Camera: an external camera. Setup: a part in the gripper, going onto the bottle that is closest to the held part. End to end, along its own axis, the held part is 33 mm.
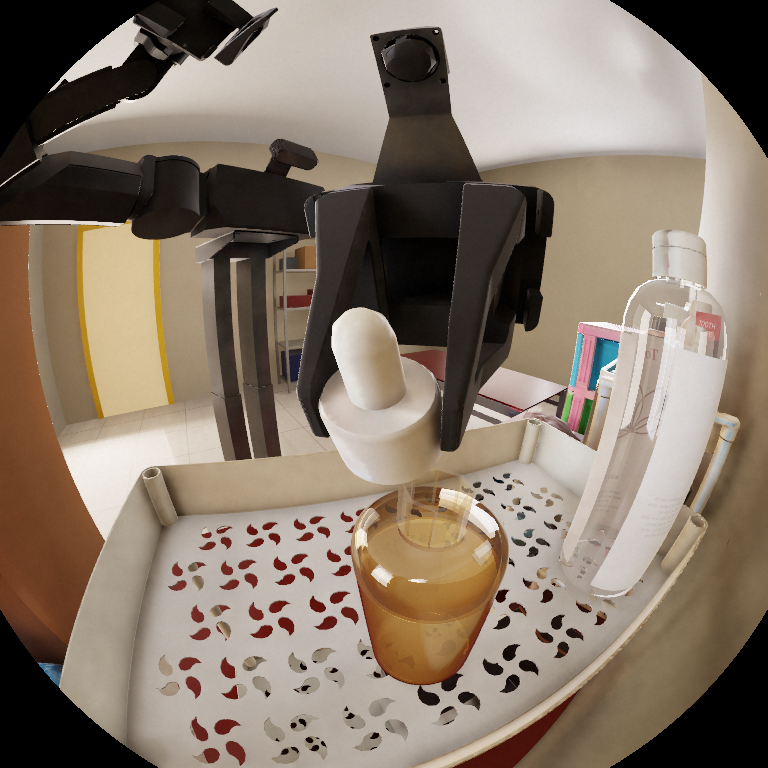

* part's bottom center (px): (391, 438)
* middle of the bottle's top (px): (436, 487)
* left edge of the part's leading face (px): (340, 436)
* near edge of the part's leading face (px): (386, 485)
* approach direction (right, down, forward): [-0.02, 0.95, 0.31]
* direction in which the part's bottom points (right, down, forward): [0.10, 0.74, 0.67]
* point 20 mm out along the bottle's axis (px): (445, 418)
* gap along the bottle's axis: 15.3 mm
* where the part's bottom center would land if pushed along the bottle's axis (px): (389, 491)
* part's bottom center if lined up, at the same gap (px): (443, 435)

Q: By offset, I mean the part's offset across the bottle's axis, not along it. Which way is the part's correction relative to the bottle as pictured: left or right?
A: Right

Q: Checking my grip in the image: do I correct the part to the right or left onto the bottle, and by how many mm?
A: Right, 12.0 mm

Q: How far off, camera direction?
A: 3.1 mm too close to the camera.

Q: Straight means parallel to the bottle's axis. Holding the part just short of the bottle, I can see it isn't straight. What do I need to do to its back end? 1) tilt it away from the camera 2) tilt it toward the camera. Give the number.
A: 1

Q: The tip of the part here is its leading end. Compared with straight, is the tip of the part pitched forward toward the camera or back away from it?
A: The tip is pitched back away from the camera.
